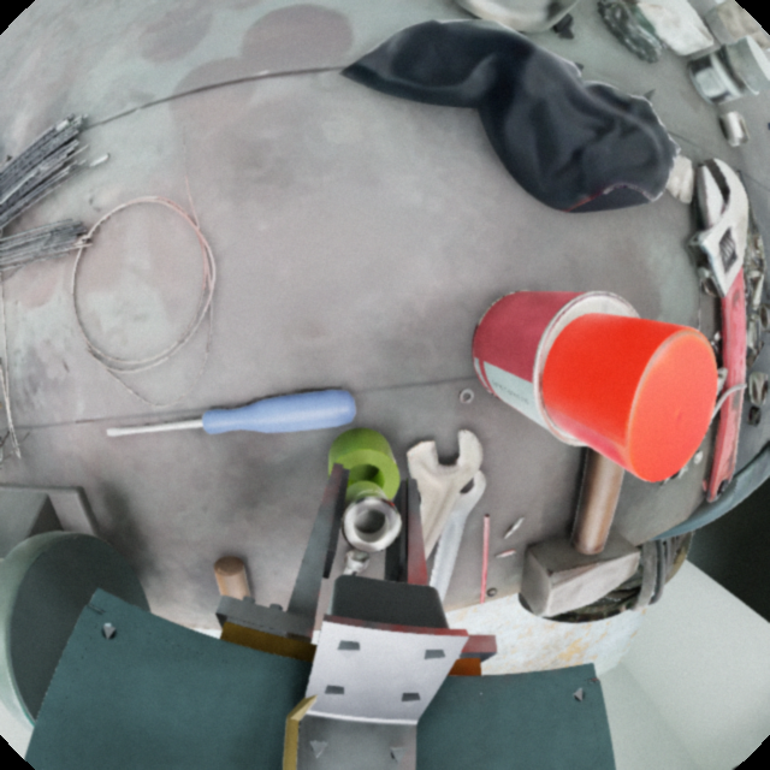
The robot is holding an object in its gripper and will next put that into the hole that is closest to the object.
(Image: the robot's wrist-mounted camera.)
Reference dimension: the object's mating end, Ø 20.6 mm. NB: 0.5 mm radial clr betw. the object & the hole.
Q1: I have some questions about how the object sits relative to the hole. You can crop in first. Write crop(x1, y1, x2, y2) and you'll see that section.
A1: crop(230, 420, 420, 610)
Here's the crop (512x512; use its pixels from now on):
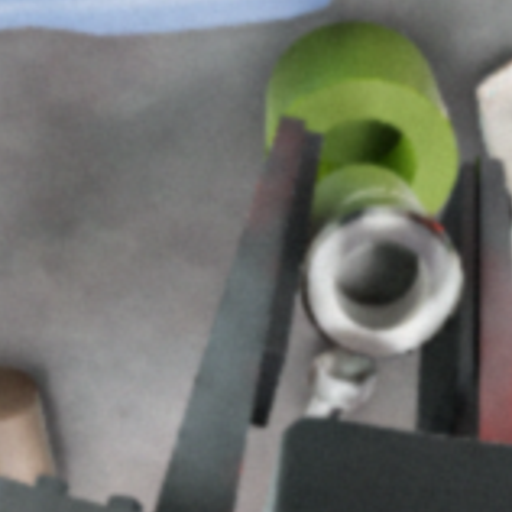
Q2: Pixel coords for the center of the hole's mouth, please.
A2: (362, 167)
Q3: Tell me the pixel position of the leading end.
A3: (362, 220)
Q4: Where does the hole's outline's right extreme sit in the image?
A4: (417, 158)
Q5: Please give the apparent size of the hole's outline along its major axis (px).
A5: 110 px
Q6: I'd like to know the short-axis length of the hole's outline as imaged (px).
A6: 93 px
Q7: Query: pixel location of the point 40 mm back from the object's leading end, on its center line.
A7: (382, 277)
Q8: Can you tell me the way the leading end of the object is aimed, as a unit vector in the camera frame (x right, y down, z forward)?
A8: [-0.12, 0.12, 0.98]
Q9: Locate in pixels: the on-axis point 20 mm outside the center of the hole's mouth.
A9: (371, 220)
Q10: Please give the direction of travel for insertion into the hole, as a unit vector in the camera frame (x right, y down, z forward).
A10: [-0.13, -0.23, 0.96]
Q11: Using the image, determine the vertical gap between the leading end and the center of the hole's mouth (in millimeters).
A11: 22 mm
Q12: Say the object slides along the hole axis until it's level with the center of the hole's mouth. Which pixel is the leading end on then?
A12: (353, 162)
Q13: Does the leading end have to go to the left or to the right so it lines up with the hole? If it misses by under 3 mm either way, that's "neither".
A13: neither
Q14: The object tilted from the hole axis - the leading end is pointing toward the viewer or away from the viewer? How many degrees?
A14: Away, 21°
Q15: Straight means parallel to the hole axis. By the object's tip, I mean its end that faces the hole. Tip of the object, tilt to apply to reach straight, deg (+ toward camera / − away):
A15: 21°
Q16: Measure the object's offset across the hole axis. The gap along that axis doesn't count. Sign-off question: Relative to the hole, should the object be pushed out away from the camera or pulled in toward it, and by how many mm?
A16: Out away from the camera, 1 mm
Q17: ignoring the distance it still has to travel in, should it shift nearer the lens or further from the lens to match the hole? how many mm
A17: further from the lens, 1 mm
